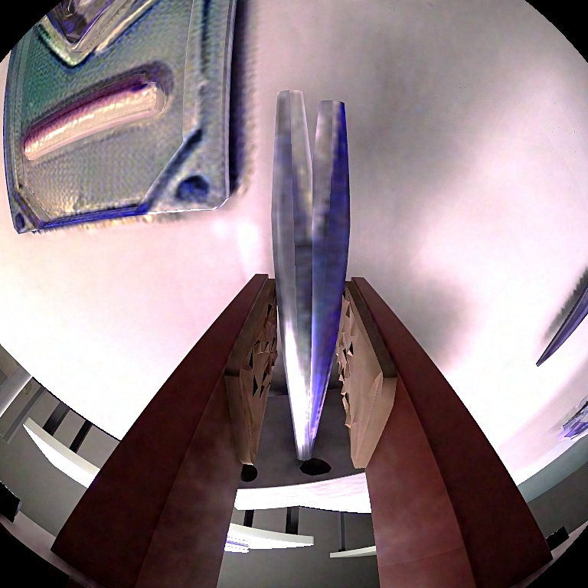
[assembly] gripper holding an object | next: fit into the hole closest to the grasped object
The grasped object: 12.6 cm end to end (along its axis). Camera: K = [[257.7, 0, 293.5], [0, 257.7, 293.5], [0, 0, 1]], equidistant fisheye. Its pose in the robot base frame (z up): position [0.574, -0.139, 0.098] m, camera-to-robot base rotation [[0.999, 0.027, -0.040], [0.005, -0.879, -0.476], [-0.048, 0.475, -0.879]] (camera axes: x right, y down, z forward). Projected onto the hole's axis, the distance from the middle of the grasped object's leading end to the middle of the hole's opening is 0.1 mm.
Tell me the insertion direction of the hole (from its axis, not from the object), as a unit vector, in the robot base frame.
[0.02, -1.00, 0.00]
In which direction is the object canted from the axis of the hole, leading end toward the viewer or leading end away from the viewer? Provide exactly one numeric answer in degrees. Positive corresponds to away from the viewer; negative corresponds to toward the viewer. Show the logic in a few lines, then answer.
Leading end at (304, 457)
50 mm back along its center line: (306, 376)
If it were straight, that would be at (306, 385)
The difference has a component of 9.4 px away from the viewer
At about 2.44 px/mm, that's 9.4 / 2.44 = 3.9 mm
Its tail end leans asin(3.9 / 50) = 4° that way, so its leading end points toward the viewer
So: -4
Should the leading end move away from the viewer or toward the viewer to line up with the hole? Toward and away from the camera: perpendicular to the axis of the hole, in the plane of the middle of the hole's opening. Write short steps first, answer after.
Leading end at (304, 457), hole at (315, 466)
Gap along the axis ≈ 0.1 mm
Pushed straight in, it lands at (304, 458)
Its miss has a component of 7.7 px away from the viewer
Scale that way ≈ 1.98 px/mm
Offset = 7.7 / 1.98 = 3.9 mm
So: Toward
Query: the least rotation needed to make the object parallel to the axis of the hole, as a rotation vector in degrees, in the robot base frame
[4, 0, 0]
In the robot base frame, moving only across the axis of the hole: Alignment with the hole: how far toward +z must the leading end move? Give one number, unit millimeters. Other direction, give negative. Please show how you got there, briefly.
Move to the right ≈ 5.0 mm, along [1.00, 0.02, 0.06]
Move away from the viewer ≈ -3.9 mm, along [0.06, 0.00, -1.00]
z: 5.0 × 0.06 + -3.9 × -1.0 = 4.2 mm
So: 4.2
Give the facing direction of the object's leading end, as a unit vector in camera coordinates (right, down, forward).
[0.01, 0.91, 0.41]
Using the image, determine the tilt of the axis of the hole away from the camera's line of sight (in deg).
23°
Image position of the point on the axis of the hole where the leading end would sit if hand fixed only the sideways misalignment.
(315, 466)
